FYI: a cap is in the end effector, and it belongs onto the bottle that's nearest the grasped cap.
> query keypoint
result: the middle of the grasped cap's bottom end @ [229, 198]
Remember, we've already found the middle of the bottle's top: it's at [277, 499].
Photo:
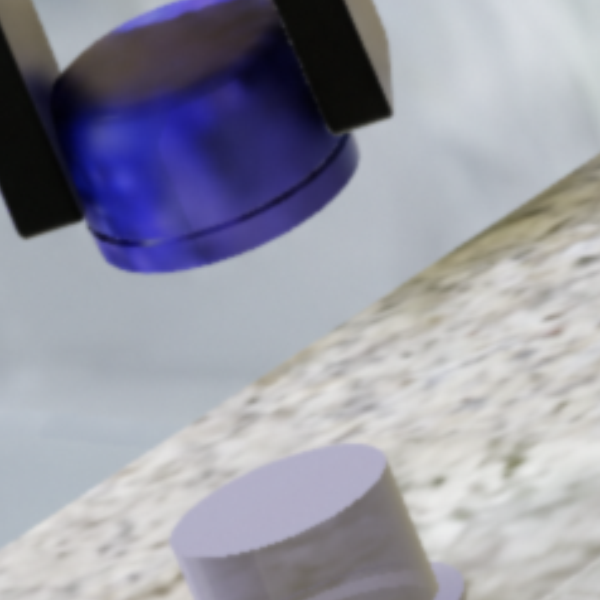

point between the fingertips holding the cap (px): [206, 147]
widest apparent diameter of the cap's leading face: 281 px
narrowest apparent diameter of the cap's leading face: 112 px
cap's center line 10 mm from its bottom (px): [196, 120]
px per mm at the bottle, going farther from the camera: 3.0
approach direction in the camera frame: [0.36, 0.89, 0.27]
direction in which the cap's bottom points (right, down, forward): [0.35, 0.85, 0.39]
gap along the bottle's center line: 35.3 mm
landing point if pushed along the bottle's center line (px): [344, 479]
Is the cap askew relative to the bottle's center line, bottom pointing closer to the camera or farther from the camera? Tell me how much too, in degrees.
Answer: 7 deg farther
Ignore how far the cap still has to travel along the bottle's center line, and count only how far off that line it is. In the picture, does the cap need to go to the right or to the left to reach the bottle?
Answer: It needs to go to the left.
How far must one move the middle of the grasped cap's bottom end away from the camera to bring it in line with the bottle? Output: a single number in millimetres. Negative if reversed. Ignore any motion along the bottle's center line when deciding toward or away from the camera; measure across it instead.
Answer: 2.4
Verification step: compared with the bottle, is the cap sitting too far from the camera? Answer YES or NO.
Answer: NO
